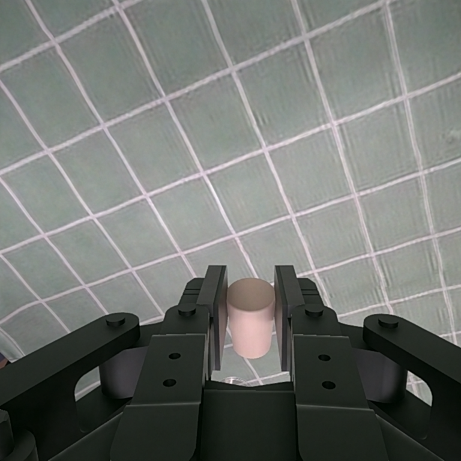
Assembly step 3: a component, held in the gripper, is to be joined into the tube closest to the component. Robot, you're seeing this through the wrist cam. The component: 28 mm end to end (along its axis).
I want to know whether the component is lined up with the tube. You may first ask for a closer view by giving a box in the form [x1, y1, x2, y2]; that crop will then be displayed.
[150, 250, 360, 460]
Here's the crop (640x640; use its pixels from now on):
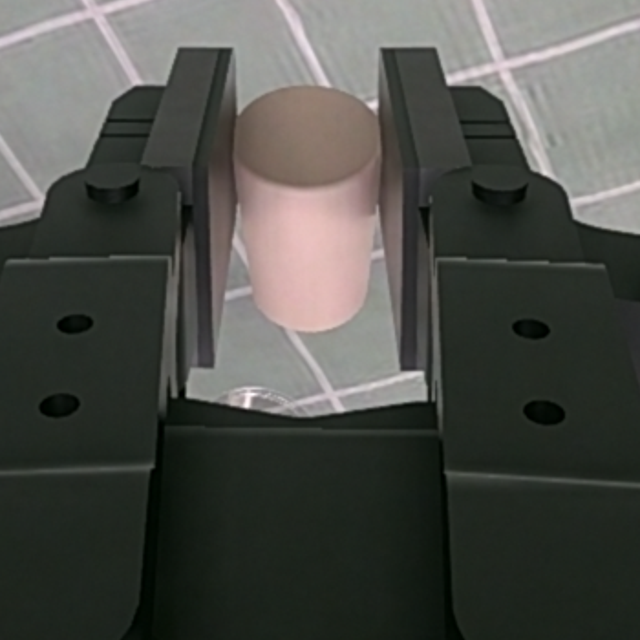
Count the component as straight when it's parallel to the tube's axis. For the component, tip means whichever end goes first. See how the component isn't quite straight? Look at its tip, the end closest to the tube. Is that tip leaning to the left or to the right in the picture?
Right
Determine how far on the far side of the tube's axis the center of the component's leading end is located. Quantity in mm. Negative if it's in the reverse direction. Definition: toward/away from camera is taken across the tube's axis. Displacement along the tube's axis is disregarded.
3.3
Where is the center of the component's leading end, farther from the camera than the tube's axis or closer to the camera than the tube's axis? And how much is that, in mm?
Farther, 3.3 mm
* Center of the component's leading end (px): (309, 287)
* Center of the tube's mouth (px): (259, 443)
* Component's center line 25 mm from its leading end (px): (307, 150)
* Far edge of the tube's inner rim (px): (272, 395)
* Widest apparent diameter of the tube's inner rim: 119 px
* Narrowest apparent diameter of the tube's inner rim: 102 px
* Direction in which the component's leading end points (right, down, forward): [0.04, 0.82, 0.57]
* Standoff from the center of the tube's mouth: 31.2 mm
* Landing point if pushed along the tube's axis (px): (270, 427)
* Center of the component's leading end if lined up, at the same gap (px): (297, 303)
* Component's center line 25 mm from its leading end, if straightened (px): (346, 152)
